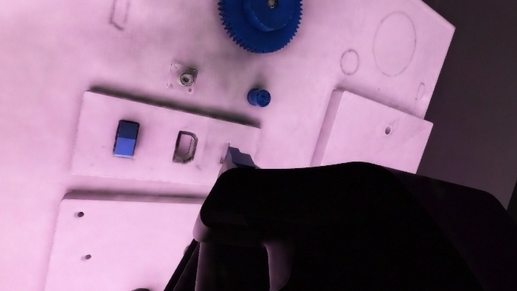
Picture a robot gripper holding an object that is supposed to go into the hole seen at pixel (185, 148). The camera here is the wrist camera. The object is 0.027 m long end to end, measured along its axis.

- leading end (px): (232, 161)
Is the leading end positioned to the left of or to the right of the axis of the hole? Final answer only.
right
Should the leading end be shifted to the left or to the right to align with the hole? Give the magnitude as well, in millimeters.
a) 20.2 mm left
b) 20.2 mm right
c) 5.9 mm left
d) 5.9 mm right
a
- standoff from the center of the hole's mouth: 35.4 mm
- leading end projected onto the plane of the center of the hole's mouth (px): (214, 145)
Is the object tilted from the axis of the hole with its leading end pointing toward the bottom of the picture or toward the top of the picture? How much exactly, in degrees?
Can't tell exactly from this view: somewhere between 24° up and 4° down. A closer look or another angle would help.
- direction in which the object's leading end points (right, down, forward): [-0.21, -0.31, 0.93]
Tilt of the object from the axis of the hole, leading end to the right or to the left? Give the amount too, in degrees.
Can't tell exactly from this view: probably between 4° right and 32° right. A closer look or another angle would help.
